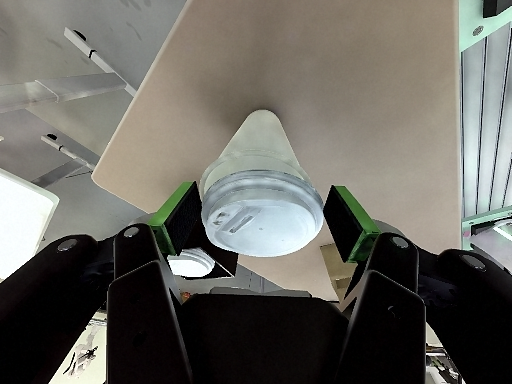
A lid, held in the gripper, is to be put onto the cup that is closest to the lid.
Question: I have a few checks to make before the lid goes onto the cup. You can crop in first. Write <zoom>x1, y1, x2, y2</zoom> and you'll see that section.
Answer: <zoom>140, 120, 340, 320</zoom>
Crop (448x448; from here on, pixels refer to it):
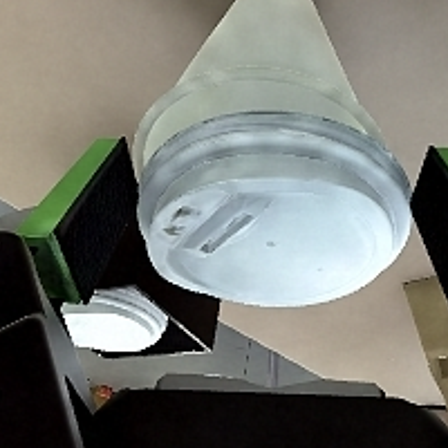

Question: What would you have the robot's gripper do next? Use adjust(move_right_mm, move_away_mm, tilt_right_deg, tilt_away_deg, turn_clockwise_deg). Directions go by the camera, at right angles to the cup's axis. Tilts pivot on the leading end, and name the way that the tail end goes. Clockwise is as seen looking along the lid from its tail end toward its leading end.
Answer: adjust(-5.3, -7.8, -1, -1, 0)

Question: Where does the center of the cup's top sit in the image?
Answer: (259, 187)

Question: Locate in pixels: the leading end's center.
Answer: (272, 219)

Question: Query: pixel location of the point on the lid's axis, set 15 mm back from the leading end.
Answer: (270, 257)

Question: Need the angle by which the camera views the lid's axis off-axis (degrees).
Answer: 52°

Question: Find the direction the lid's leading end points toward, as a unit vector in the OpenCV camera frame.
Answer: [0.05, -0.68, 0.73]

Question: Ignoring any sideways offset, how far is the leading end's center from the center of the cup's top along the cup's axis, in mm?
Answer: 7.6 mm

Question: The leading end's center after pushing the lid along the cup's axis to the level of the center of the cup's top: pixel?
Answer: (272, 203)
